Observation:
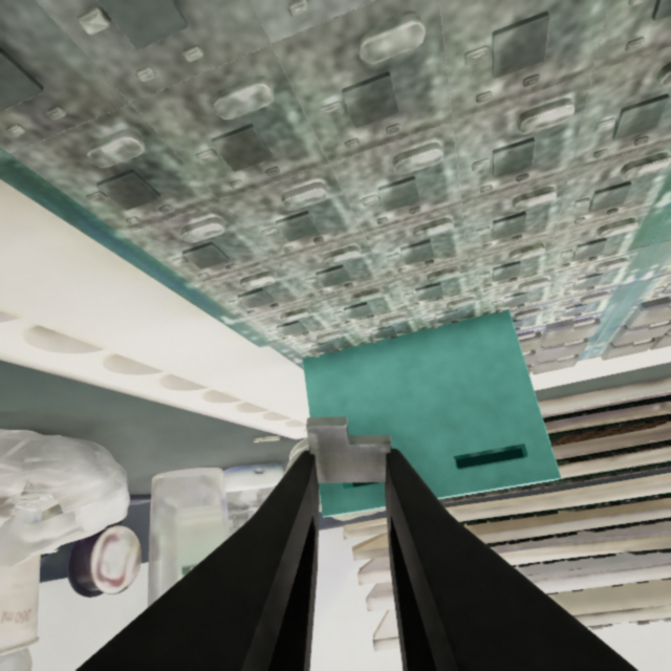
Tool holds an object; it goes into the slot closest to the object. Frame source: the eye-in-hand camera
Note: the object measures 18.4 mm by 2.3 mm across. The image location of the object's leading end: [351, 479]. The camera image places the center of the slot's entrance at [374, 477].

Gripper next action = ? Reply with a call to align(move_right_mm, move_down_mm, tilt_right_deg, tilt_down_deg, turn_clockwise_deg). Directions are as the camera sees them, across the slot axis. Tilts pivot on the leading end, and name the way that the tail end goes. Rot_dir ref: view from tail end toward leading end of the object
align(-0.4, -1.7, -11, 34, -4)

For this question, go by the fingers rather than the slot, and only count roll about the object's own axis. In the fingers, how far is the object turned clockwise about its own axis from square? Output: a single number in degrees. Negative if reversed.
0
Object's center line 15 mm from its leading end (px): [349, 437]
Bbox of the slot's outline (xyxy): [341, 465, 408, 488]
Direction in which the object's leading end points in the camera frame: [0.05, 0.80, 0.59]
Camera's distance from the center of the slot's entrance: 14.6 cm
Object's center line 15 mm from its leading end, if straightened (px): [333, 476]
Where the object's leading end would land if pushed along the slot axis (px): [375, 483]
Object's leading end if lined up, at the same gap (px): [350, 472]
